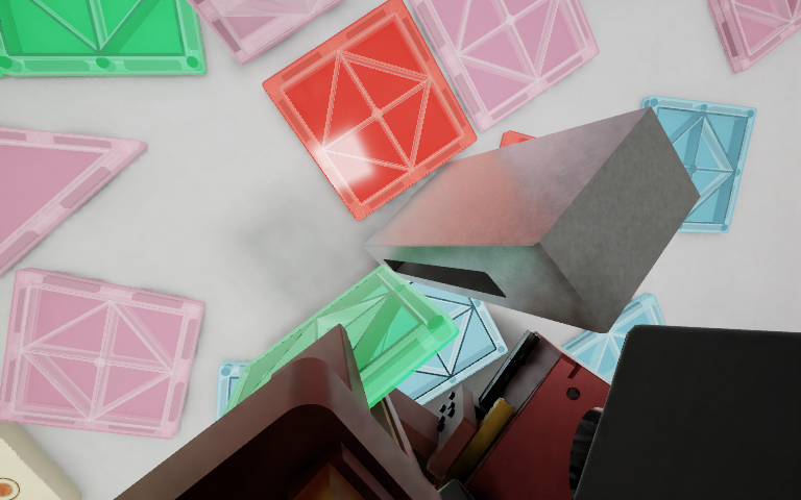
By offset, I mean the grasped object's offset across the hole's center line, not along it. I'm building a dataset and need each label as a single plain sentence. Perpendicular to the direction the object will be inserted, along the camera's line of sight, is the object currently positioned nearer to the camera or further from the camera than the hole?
It is positioned further from the camera.
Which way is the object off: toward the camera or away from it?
Away from the camera, 5.9 mm.
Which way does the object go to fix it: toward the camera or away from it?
Toward the camera, 5.9 mm.
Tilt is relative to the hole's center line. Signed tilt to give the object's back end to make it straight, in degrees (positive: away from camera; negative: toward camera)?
-5°
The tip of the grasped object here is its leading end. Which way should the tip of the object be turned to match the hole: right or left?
Left
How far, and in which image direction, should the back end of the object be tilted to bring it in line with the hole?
10° to the right
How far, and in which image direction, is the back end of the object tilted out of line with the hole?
10° to the left
